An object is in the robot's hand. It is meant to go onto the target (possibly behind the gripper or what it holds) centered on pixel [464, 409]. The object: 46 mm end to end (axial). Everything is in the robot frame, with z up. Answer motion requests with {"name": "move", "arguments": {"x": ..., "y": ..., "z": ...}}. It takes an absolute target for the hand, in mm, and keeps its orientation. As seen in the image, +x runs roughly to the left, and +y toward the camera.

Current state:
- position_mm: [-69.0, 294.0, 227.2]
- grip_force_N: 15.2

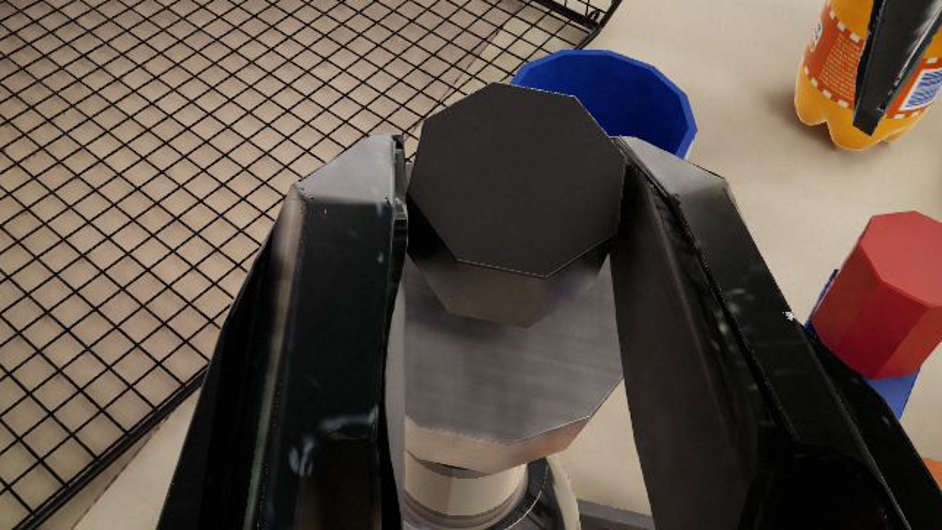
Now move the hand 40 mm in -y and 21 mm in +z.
{"name": "move", "arguments": {"x": -69.0, "y": 254.0, "z": 248.2}}
